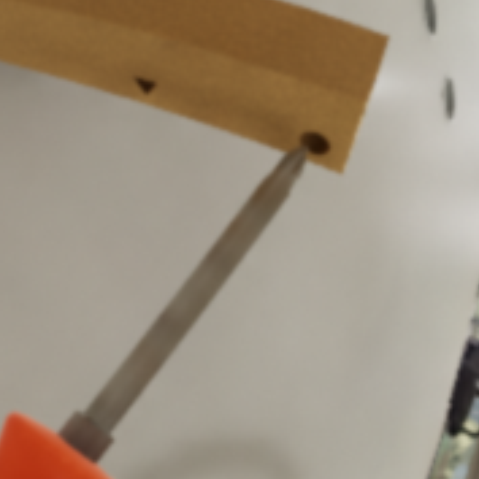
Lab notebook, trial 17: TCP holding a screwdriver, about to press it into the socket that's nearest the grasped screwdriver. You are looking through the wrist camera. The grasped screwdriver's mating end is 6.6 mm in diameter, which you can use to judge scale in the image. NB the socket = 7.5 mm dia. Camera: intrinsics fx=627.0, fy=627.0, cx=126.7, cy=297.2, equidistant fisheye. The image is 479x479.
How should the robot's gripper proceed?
Tilt the screwdriver's tail end 11° to the right and 8° toward the viewer, pivoting on its leading end. Shift the screwdriver 1.6 mm to the right and 2.0 mm away from the viewer. Then slide it straight in.
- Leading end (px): (305, 147)
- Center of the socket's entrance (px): (314, 143)
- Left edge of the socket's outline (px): (299, 136)
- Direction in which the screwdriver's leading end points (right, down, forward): [0.61, -0.77, 0.18]
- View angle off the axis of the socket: 49°
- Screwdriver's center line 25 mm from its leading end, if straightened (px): (267, 233)
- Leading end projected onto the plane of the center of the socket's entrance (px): (310, 135)
